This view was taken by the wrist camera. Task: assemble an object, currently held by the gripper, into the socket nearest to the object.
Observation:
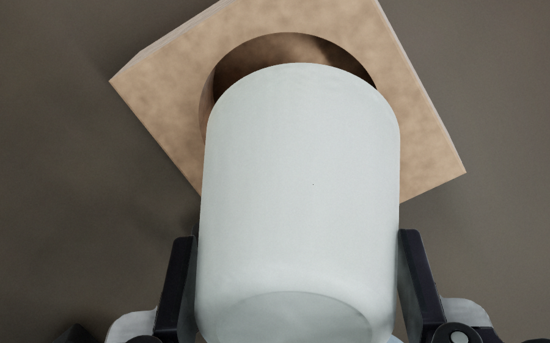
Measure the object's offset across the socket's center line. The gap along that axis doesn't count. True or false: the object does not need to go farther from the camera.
False
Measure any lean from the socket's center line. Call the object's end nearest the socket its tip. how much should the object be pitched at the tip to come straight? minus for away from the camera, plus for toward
-14°
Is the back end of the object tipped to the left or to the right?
right
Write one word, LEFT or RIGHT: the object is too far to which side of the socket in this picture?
RIGHT
